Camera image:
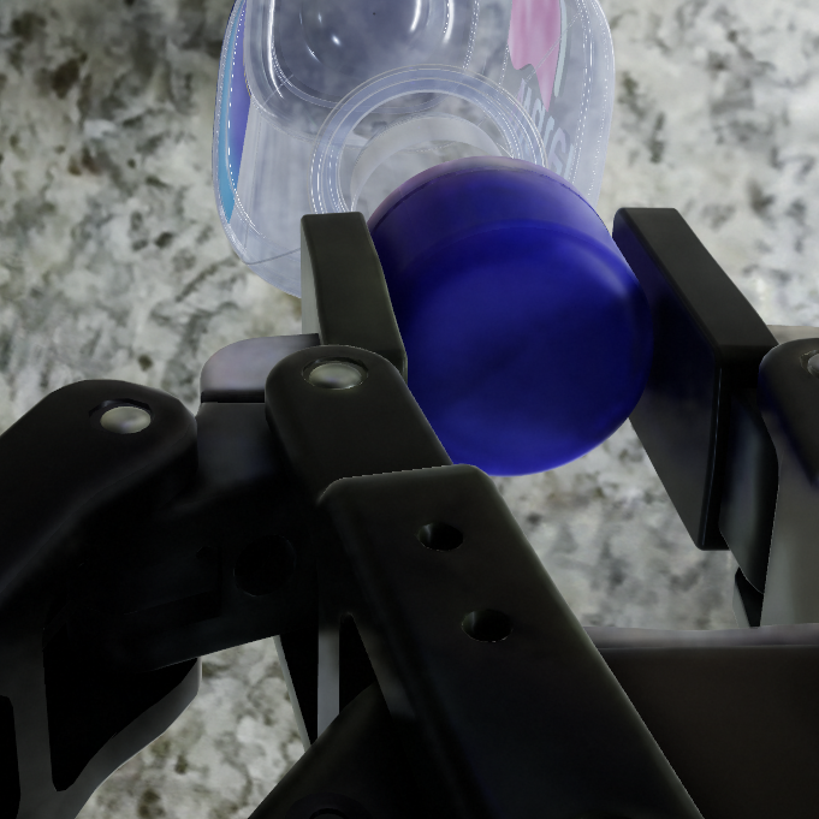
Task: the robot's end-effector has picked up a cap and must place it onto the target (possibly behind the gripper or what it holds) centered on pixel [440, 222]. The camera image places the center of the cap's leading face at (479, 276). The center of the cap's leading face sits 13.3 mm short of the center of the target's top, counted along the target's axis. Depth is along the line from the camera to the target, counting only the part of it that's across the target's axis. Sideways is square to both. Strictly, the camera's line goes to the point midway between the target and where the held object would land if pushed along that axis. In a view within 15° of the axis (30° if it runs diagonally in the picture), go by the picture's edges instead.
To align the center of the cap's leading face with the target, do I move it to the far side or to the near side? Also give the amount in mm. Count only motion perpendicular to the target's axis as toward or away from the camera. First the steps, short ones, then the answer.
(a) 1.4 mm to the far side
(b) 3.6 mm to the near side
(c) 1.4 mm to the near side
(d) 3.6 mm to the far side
Leading end at (479, 276), target at (440, 222)
Gap along the axis ≈ 13.3 mm
Pushed straight on, it lands at (466, 241)
Its miss has a component of 27.0 px to the far side
Scale that way ≈ 7.5 px/mm
Offset = 27.0 / 7.5 = 3.6 mm
=> b
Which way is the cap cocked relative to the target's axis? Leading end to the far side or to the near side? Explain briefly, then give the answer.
If it were straight, the cap would be seen about 21° from end-on
It's seen about 27° from end-on
Its rear end leans 27 - 21 = 6° to the far side, so its leading end points to the near side
=> Near side
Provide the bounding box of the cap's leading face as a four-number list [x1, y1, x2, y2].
[349, 154, 611, 392]
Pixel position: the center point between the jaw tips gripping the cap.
(480, 287)
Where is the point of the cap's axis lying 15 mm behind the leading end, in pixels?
(504, 334)
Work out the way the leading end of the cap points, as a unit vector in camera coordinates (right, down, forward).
[0.01, -0.32, 0.95]
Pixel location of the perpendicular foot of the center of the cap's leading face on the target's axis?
(451, 256)
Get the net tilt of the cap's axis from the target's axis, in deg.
6
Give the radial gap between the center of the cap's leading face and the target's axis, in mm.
4.3
